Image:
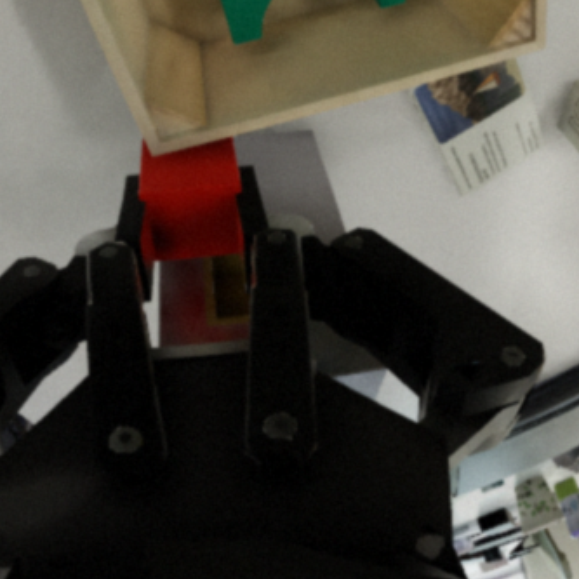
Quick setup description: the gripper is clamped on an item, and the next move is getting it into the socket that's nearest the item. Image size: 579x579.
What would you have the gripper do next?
Tilt the item's rear end 5° towards the camera, pivoting on its leading end. Shift the item 19.6 mm right and 11.4 mm towards the camera. Then slide it straight in.
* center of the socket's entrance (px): x=257, y=275
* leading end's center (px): x=195, y=227
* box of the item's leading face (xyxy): [151, 195, 244, 263]
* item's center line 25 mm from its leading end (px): x=188, y=167
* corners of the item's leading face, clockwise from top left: x=152, y=202, x=234, y=195, x=244, y=254, x=151, y=263
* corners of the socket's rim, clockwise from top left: x=209, y=245, x=293, y=237, x=309, y=308, x=215, y=318
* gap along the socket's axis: 13.9 mm
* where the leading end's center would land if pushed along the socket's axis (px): x=198, y=254
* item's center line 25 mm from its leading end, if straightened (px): x=188, y=171
